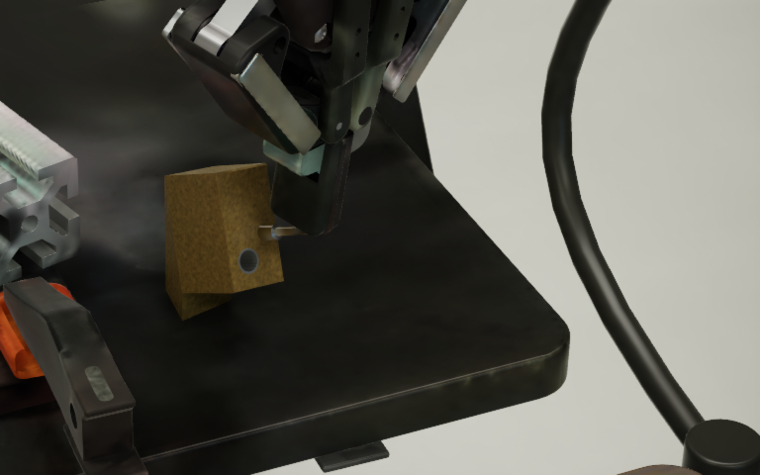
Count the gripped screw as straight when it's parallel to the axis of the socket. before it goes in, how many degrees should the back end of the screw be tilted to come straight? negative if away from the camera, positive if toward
+4°
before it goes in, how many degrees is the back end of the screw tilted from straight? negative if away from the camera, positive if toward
-4°
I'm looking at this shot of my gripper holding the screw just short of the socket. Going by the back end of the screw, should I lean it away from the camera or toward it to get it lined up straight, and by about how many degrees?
Toward the camera, 4°
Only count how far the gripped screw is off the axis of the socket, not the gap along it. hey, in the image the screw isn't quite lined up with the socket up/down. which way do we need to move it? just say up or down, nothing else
down
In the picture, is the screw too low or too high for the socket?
It's too high in the picture.
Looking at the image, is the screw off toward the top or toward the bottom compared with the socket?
It's off toward the top of the image.
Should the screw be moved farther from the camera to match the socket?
No
